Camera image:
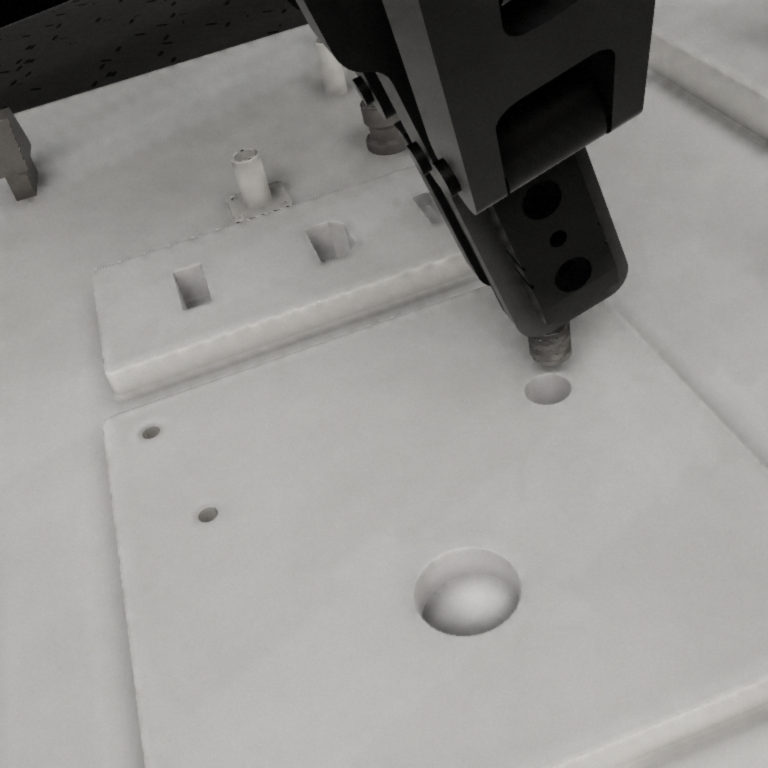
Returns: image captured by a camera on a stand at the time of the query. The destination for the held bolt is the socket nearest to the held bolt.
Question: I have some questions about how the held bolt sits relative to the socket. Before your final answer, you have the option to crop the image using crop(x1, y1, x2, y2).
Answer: crop(470, 280, 600, 410)
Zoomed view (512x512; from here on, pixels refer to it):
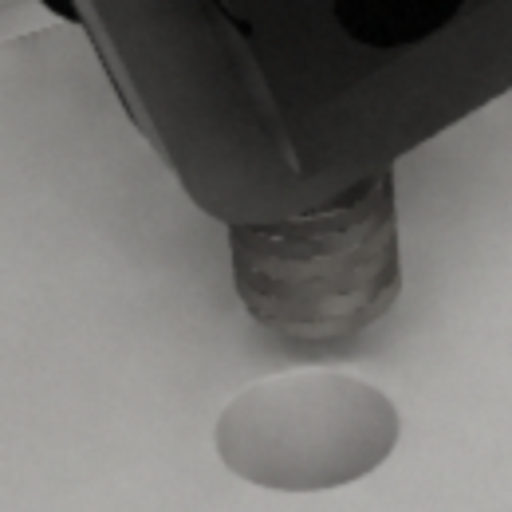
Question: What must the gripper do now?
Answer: Shift the held bolt 1.3 mm left and 5.7 mm to the near side. Then guide it straight in.
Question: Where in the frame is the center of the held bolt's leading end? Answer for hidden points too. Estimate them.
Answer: (317, 285)
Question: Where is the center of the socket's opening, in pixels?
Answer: (306, 427)
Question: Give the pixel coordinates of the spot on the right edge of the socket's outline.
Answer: (397, 418)
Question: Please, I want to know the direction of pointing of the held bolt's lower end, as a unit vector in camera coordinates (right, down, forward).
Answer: [0.18, 0.75, 0.64]
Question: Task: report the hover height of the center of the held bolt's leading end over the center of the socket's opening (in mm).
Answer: 4.4 mm
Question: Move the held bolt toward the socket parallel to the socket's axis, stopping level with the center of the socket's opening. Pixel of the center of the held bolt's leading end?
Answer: (324, 351)
